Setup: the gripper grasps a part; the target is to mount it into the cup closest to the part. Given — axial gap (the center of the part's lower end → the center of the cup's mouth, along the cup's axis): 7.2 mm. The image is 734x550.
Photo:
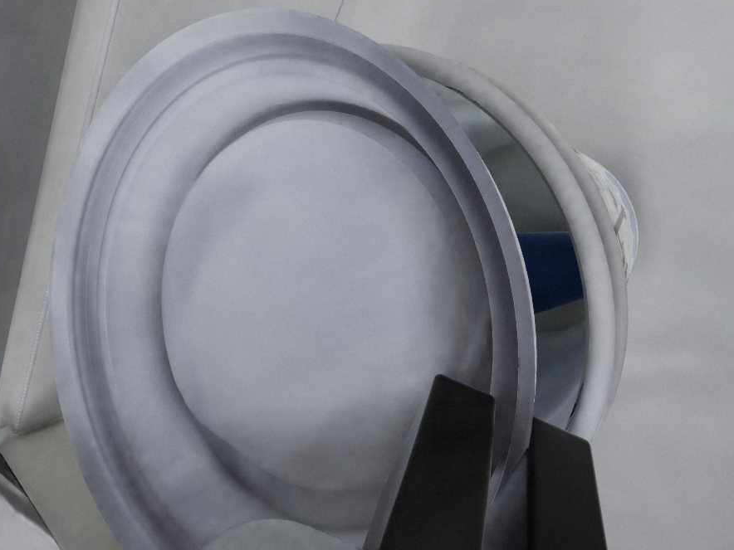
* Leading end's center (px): (299, 311)
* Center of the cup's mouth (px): (341, 299)
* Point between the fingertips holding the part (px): (477, 470)
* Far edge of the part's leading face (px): (169, 352)
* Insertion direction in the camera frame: [0.60, -0.09, 0.79]
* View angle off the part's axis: 38.7°
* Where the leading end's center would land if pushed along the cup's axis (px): (324, 303)
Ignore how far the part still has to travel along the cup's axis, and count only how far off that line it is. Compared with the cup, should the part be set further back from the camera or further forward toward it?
Further forward
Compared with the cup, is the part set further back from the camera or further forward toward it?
Further back
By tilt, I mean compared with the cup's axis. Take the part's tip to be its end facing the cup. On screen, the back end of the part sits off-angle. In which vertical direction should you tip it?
Down
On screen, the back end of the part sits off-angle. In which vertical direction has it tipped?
Up
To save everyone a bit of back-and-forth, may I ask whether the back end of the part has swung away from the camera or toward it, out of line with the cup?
Toward
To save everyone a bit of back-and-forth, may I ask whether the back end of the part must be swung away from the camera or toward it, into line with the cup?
Away
